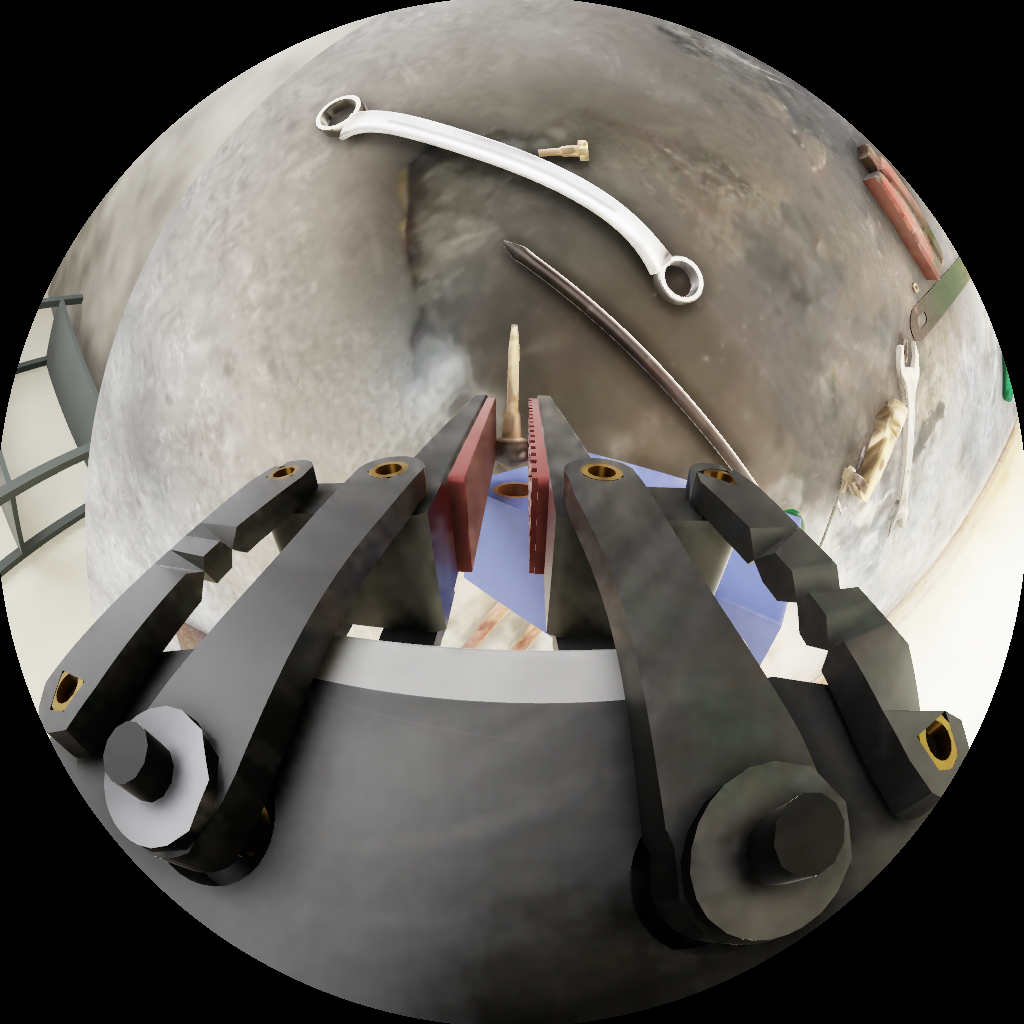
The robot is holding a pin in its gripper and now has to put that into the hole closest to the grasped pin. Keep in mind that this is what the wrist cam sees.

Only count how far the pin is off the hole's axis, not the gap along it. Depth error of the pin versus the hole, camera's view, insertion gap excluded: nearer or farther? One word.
farther
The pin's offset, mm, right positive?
-2 mm
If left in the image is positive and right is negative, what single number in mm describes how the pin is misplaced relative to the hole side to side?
+2 mm
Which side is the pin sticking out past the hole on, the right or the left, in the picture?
left
